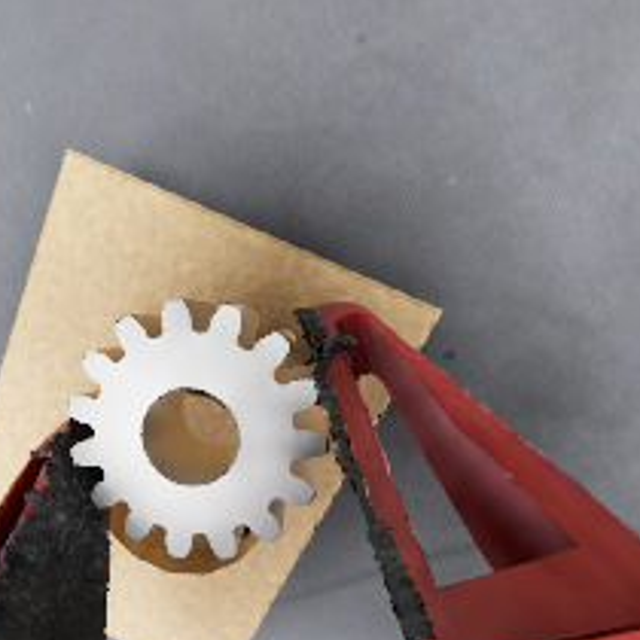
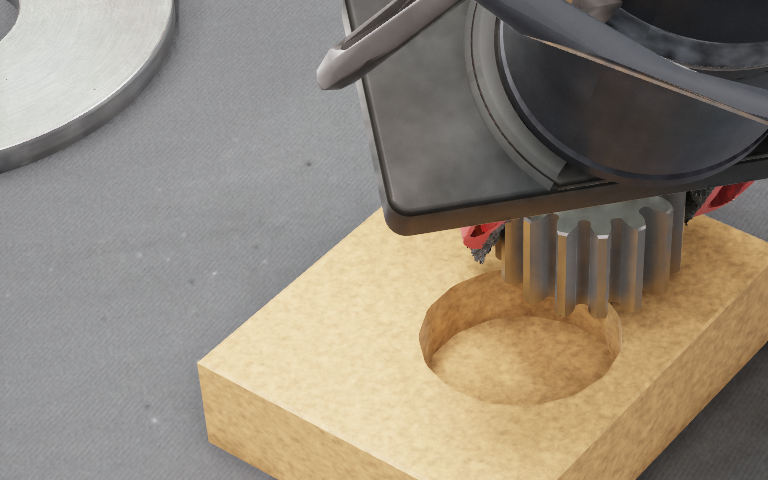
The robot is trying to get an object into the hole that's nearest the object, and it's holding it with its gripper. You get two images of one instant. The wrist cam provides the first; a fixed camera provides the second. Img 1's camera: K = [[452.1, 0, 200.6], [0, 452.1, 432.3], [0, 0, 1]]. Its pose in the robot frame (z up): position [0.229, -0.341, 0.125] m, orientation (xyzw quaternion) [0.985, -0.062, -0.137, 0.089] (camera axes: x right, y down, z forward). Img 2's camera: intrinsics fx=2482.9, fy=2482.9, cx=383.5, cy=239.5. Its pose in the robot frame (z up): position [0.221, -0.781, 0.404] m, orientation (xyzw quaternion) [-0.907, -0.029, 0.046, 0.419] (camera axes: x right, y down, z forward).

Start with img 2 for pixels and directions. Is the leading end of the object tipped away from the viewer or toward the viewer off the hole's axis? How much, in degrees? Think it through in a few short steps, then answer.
If it were straight, the object would be seen about 49° from end-on
It's seen about 47° from end-on
Its tail end leans 49 - 47 = 2° toward the viewer, so its leading end points away from the viewer
Answer: away, 2°
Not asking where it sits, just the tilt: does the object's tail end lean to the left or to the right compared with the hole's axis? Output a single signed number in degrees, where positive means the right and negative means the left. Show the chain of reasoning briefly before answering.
Leading end at (588, 255)
10 mm back along its center line: (589, 223)
If it were straight, that would be at (588, 221)
The difference has a component of 1.3 px to the right
At about 4.46 px/mm, that's 1.3 / 4.46 = 0.3 mm
Its tail end leans asin(0.3 / 10) = 2° that way, so its leading end points to the left
Answer: 2
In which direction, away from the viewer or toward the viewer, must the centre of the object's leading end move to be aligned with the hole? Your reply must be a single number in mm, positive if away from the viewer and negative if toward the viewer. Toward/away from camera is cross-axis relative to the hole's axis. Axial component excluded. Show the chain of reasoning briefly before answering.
Img 2: leading end at (588, 255), hole at (520, 334)
Img 1: leading end at (219, 409), hole at (177, 486)
Let g be the gap along the axis, d the offset away from img 2's camera, and s the offset to the right in img 2
s ≈ 15.7 mm
In img 2 it looks 17.5 mm out along the axis: 0.74 g + 0.68 d - 0.01 s = 17.5
In img 1 it looks -17.3 mm out along the axis: 0.43 g - 0.52 d - 0.74 s = -17.3
Solving: g = 7.9 mm, d = 17.4 mm
Answer: -17.4
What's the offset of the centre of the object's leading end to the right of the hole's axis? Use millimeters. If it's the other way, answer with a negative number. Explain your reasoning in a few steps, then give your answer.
Leading end at (588, 255), hole at (520, 334)
Gap along the axis ≈ 7.9 mm
Pushed straight in, it lands at (588, 281)
Its miss has a component of 69.1 px to the right
Scale that way ≈ 4.41 px/mm
Offset = 69.1 / 4.41 = 15.7 mm
Answer: 15.7
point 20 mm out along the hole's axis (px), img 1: (147, 517)
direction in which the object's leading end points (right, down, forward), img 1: [0.22, -0.23, 0.95]
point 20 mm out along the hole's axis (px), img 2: (518, 267)
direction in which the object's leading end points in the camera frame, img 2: [0.03, 0.74, 0.68]
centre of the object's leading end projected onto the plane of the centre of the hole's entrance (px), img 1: (226, 404)
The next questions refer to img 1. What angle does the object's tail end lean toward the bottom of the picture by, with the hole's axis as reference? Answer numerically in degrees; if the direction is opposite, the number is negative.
2
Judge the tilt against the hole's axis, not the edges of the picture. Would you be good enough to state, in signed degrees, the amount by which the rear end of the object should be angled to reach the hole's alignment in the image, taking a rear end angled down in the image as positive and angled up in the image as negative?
-2°
